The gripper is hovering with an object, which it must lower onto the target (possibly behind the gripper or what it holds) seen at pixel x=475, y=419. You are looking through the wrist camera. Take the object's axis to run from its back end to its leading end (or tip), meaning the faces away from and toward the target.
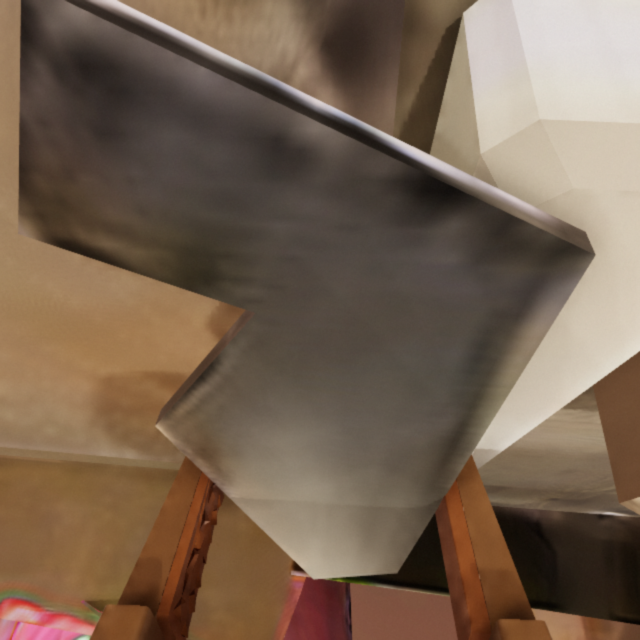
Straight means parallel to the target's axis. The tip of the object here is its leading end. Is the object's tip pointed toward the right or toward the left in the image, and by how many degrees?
Toward the left, 1.5°
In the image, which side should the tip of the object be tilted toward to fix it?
Right
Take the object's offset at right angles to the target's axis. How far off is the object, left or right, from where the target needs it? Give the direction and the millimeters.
34.9 mm left
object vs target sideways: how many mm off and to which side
34.9 mm, left
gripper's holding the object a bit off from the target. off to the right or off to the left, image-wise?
to the left
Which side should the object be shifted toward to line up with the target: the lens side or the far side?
the lens side
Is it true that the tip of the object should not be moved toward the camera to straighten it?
No
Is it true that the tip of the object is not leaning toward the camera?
Yes
